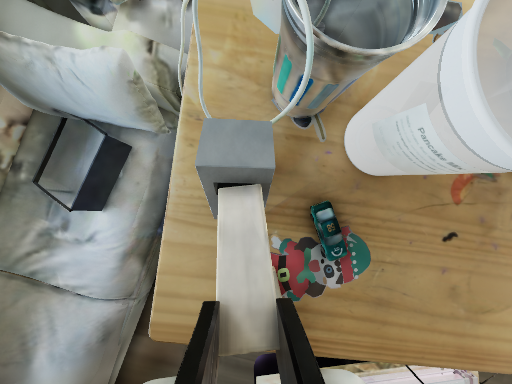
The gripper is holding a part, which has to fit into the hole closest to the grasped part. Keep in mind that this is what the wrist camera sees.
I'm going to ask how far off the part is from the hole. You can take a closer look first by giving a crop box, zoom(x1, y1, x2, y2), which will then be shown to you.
zoom(50, 84, 350, 384)
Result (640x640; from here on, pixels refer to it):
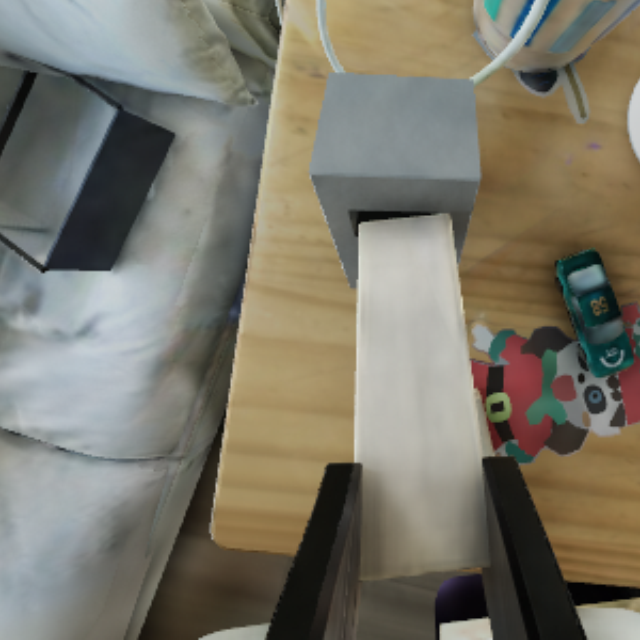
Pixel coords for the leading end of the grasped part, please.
(407, 230)
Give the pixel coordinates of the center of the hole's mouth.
(395, 225)
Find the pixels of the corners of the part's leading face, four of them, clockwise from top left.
(358, 221), (450, 211), (451, 239), (369, 248)
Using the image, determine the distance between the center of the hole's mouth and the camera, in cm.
11.9 cm
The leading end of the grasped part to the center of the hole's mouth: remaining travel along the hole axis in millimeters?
4 mm
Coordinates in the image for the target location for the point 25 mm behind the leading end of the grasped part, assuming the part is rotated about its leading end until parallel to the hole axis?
(404, 313)
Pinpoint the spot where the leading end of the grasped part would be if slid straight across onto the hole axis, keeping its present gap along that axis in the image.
(394, 235)
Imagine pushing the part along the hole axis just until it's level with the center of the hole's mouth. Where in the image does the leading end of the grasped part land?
(407, 220)
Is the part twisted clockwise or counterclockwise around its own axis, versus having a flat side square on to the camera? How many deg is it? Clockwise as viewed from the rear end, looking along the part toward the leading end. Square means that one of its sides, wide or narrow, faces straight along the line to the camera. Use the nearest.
5° counterclockwise
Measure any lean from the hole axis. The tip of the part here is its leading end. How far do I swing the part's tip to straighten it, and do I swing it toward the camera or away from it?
4°, toward the camera
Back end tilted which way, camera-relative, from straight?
Toward the camera.
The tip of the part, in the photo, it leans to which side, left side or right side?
left
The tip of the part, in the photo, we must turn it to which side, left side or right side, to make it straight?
right
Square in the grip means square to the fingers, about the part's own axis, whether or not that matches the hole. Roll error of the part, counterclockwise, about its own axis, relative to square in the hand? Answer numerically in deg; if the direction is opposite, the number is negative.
5
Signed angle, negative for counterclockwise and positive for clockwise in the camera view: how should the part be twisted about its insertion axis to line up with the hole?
6°
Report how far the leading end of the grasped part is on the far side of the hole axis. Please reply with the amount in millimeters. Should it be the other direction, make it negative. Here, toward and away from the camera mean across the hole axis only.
-3
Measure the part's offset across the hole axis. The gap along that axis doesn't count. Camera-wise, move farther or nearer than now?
Farther
